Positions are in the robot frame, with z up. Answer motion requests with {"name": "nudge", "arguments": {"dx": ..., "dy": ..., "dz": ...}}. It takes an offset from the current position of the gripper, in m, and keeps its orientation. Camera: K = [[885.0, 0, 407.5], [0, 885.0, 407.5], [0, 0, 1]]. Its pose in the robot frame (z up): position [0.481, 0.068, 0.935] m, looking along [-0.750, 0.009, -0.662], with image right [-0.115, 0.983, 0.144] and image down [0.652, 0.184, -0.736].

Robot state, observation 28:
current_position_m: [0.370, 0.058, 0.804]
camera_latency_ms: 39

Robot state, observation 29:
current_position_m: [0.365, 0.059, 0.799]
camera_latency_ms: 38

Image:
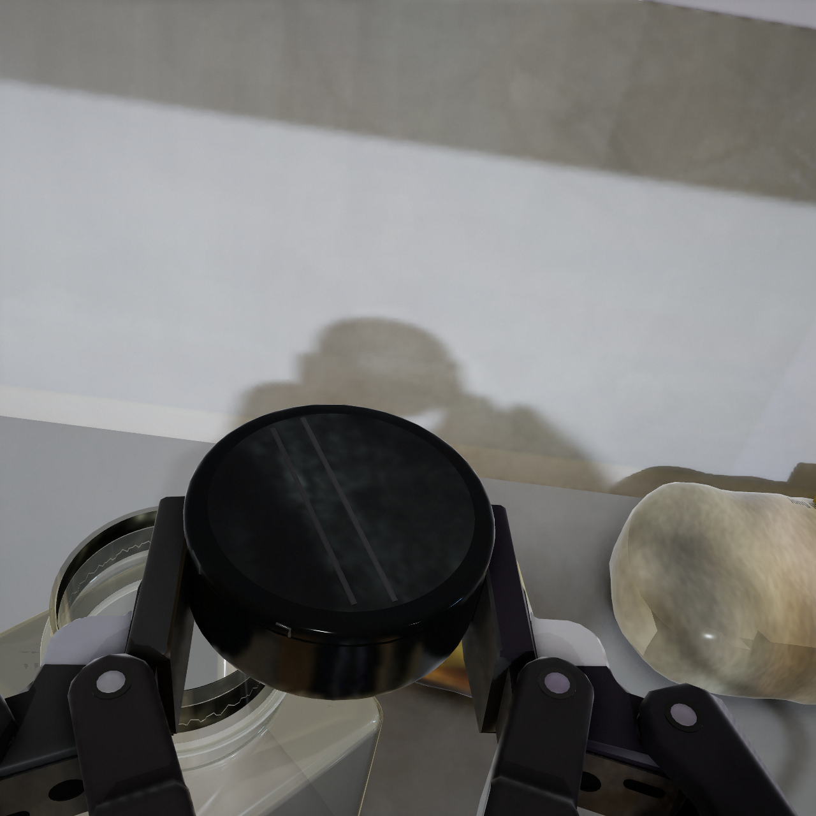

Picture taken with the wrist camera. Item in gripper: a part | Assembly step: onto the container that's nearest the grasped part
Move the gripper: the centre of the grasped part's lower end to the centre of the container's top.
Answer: {"name": "nudge", "arguments": {"dx": -0.003, "dy": -0.033, "dz": -0.021}}

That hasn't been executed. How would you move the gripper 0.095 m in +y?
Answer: {"name": "nudge", "arguments": {"dx": 0.000, "dy": 0.095, "dz": 0.000}}

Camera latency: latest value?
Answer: 38 ms
